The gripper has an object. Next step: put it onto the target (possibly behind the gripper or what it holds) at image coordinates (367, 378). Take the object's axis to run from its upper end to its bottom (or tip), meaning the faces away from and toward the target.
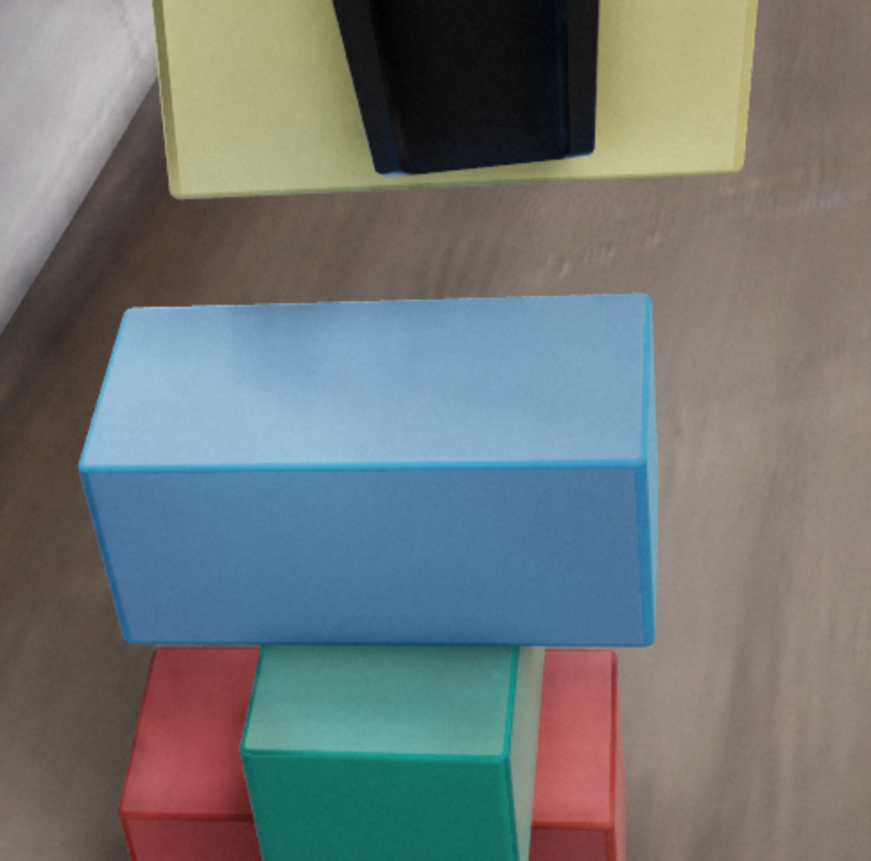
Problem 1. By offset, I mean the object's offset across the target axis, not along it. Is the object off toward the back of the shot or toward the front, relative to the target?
Toward the back

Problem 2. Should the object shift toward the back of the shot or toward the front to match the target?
Toward the front

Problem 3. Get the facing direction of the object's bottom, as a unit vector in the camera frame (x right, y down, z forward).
[0.07, 0.76, 0.65]

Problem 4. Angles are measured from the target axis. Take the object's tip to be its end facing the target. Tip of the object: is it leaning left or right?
Left.

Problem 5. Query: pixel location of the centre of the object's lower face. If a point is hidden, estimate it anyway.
(447, 119)

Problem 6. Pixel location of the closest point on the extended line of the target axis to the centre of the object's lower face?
(350, 258)

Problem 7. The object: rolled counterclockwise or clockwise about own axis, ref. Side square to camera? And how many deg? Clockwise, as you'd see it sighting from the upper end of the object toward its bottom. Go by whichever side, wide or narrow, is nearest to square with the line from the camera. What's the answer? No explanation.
Counterclockwise, 3°

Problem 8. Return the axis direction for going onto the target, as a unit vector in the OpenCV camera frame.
[0.15, 0.75, 0.64]

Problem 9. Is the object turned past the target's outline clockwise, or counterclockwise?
counterclockwise

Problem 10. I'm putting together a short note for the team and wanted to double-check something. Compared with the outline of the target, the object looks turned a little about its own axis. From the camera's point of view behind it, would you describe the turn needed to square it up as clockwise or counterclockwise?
Clockwise

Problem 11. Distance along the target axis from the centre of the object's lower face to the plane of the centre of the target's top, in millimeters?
16.2 mm

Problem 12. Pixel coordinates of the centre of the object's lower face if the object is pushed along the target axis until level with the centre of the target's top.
(459, 236)

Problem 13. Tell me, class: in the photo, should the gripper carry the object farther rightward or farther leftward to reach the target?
It should carry it farther leftward.
